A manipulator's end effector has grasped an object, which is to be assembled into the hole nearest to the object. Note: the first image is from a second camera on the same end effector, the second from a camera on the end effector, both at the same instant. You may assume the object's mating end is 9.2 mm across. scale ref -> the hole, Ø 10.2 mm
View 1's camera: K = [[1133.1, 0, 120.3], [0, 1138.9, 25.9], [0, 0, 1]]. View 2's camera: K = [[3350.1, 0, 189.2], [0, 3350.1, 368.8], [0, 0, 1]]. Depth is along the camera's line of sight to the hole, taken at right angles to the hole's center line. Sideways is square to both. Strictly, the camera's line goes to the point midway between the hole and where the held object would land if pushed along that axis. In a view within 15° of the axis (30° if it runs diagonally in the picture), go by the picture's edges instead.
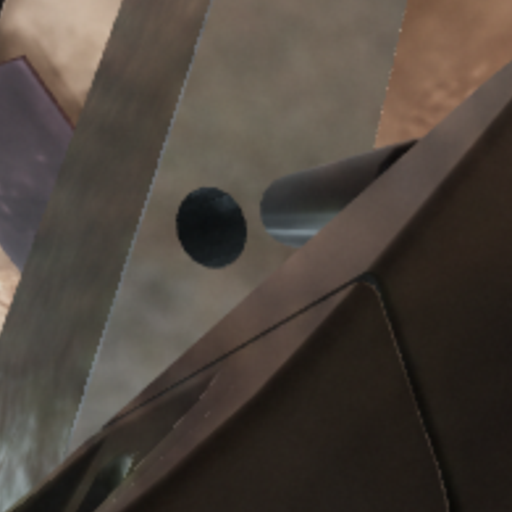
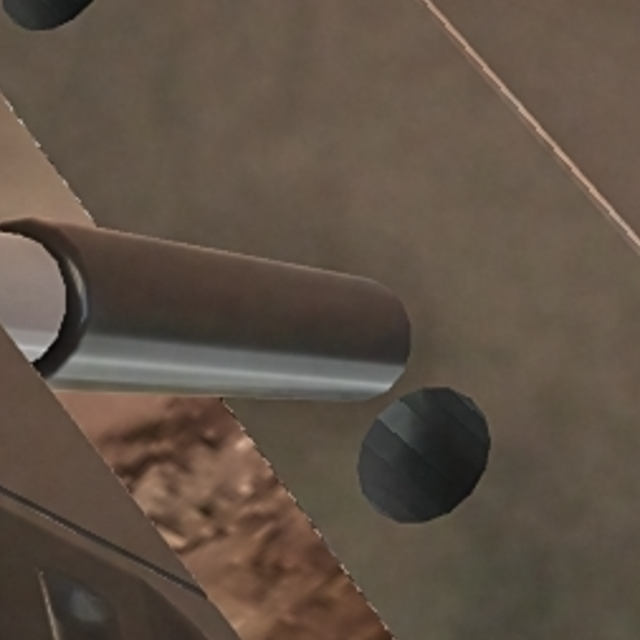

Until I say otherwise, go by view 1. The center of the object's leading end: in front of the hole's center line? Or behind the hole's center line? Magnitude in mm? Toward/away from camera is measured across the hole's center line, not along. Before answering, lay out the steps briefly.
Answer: View 1: leading end at [291, 210], hole at [212, 227]
View 2: leading end at [366, 340], hole at [423, 454]
Let g be the gap along the axis, d the offset away from view 1's camera, and s the offset downward in view 1
s ≈ 1.1 mm
In view 1 it looks 9.5 mm out along the axis: 0.52 g + 0.85 d - 0.01 s = 9.5
In view 2 it looks -3.3 mm across the axis (down is positive): -0.87 d - 0.5 s = -3.3
Solving: g = 13.1 mm, d = 3.2 mm
So: 3.2 mm behind

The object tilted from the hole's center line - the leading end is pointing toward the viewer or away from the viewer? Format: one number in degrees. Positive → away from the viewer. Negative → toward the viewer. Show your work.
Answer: If it were straight, the object would be seen about 35° from end-on
It's seen about 15° from end-on
Its rear end leans 35 - 15 = 20° toward the viewer, so its leading end points away from the viewer
So: 20

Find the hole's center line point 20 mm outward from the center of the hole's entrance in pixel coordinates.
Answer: [300, 197]

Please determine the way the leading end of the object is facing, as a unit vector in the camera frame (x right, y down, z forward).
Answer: [-0.12, 0.18, 0.98]

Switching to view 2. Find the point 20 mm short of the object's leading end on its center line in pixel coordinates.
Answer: [218, 324]

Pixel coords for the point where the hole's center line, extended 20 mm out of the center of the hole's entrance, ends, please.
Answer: [291, 341]

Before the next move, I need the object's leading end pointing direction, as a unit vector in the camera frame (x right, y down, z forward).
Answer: [0.51, 0.04, 0.86]

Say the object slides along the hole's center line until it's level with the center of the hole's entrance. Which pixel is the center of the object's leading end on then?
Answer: [448, 414]

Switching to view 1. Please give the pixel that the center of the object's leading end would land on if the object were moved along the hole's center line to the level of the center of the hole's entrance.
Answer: [235, 229]

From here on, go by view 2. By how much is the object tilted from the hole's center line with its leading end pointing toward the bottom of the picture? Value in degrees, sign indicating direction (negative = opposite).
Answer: -16
